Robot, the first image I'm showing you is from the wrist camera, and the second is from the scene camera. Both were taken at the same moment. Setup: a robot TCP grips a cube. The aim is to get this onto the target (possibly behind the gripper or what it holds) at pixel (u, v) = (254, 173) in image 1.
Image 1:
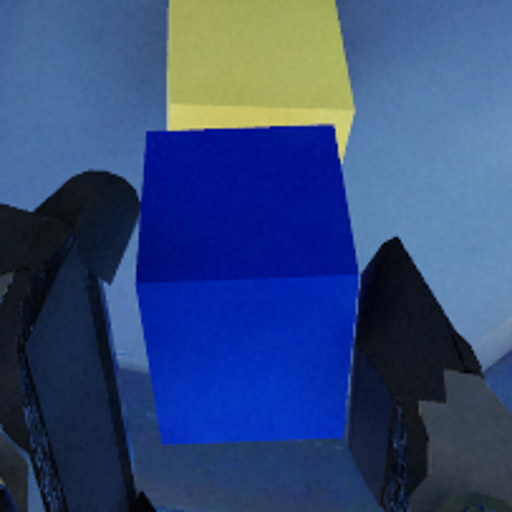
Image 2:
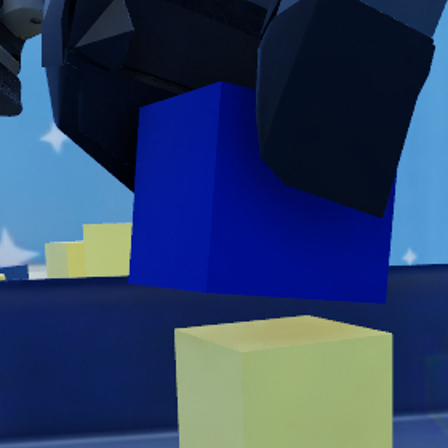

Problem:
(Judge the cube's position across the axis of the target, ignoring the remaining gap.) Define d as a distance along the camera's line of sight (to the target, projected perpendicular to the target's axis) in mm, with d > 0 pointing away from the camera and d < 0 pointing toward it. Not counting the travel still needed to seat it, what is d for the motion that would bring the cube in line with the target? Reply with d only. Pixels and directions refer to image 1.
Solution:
-3.0
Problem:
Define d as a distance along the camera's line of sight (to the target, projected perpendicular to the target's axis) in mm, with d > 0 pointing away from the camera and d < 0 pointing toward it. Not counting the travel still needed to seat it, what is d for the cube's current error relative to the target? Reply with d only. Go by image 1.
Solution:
3.0
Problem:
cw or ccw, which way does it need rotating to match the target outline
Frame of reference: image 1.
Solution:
cw
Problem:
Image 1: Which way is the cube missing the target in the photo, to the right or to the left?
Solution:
It's missing it to the left.
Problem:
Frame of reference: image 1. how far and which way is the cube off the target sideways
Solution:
2.2 mm left
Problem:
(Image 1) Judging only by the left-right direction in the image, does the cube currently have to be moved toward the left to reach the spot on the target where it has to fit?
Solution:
No
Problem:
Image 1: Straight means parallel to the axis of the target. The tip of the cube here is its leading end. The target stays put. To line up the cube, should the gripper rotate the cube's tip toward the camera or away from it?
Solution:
Rotate the tip 8° toward the camera.
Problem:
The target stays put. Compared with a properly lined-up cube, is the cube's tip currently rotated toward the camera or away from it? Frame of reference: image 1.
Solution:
The tip is rotated 8° away from the camera.
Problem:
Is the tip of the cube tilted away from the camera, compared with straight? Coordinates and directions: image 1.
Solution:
Yes
